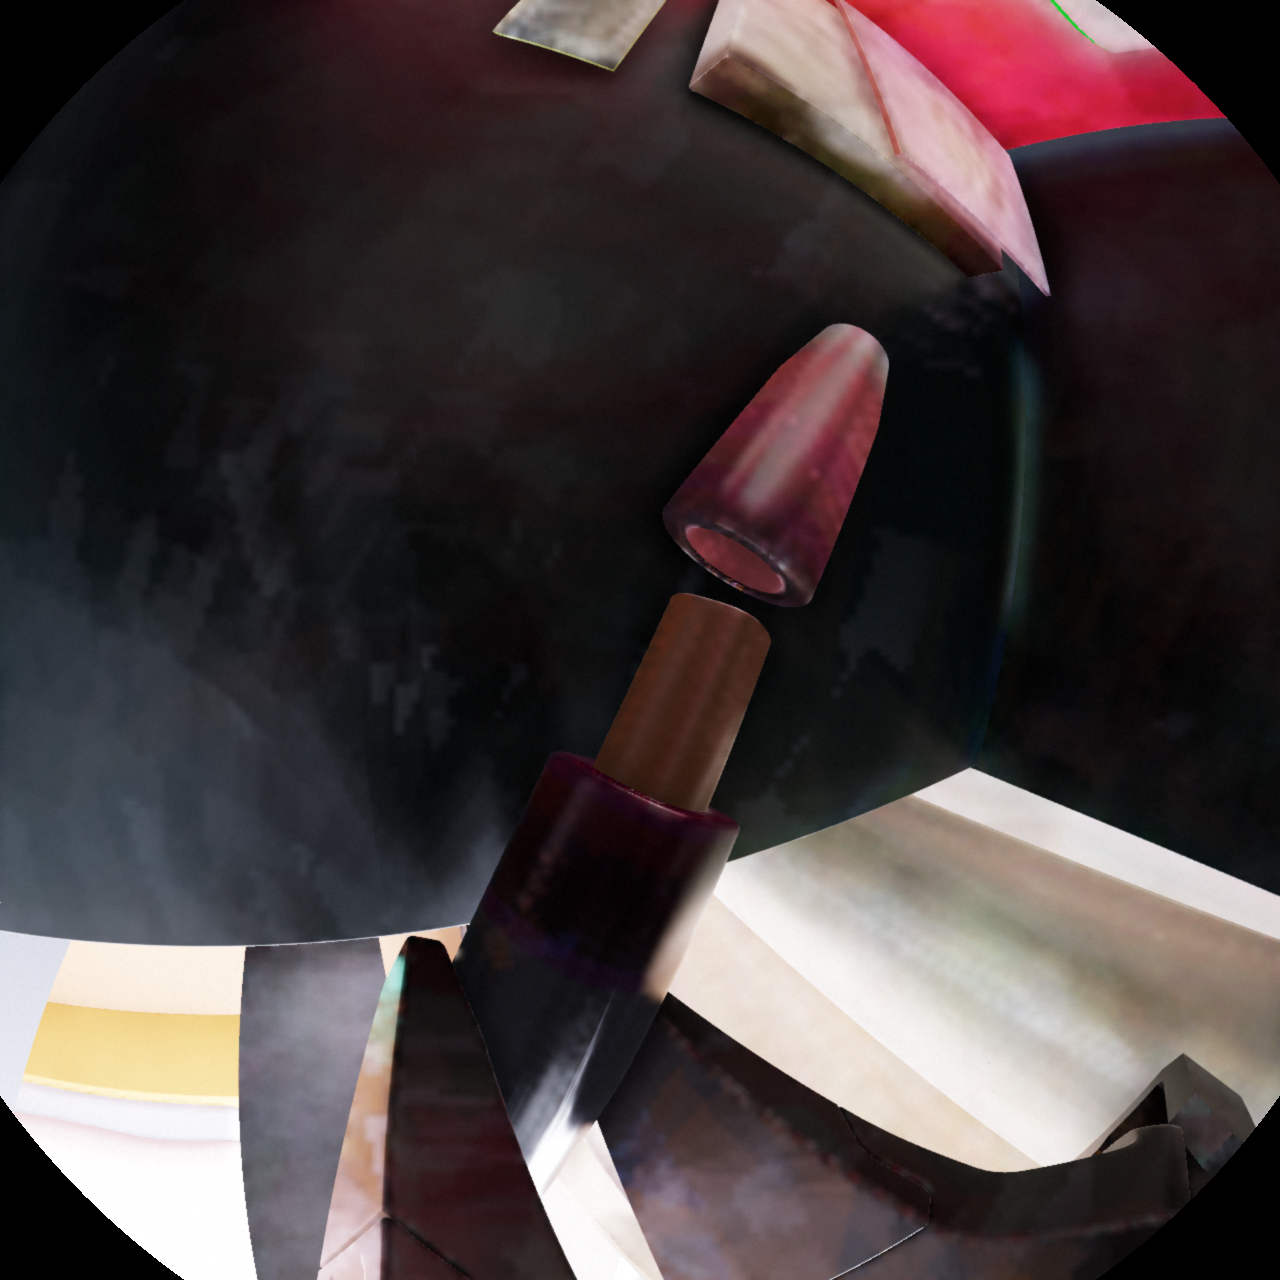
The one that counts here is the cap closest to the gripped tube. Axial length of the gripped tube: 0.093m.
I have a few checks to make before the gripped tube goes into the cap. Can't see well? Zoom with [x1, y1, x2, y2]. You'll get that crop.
[390, 450, 960, 1020]
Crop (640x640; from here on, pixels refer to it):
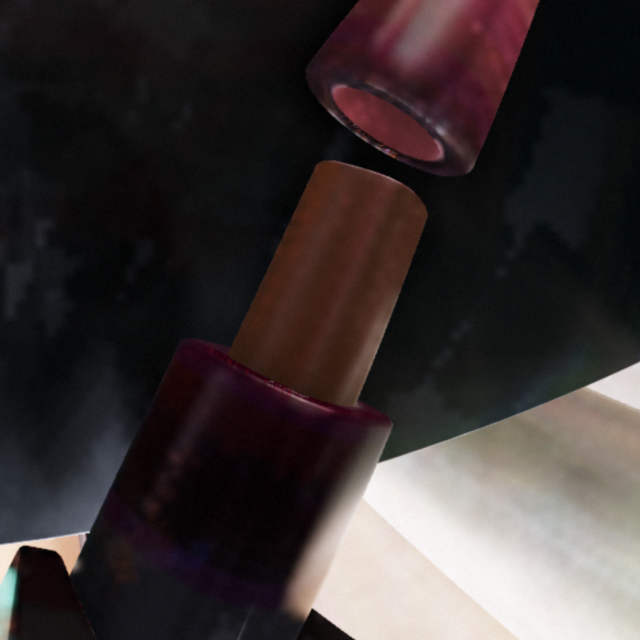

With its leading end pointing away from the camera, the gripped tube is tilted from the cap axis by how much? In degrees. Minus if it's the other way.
1

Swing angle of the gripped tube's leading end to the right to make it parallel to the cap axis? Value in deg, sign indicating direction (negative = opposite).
9

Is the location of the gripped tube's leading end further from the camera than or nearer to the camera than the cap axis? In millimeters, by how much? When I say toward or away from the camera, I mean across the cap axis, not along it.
Nearer, 2 mm

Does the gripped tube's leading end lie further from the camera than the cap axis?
No

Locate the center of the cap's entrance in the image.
(386, 125)

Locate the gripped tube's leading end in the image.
(374, 186)

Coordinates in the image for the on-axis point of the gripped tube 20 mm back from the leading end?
(289, 389)

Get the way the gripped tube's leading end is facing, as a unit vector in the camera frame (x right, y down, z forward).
[0.39, -0.91, 0.13]

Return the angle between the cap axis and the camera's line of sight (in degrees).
72 degrees

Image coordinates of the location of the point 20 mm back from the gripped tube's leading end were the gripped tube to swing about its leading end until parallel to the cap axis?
(260, 373)

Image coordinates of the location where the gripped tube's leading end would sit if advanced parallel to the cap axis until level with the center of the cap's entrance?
(407, 131)
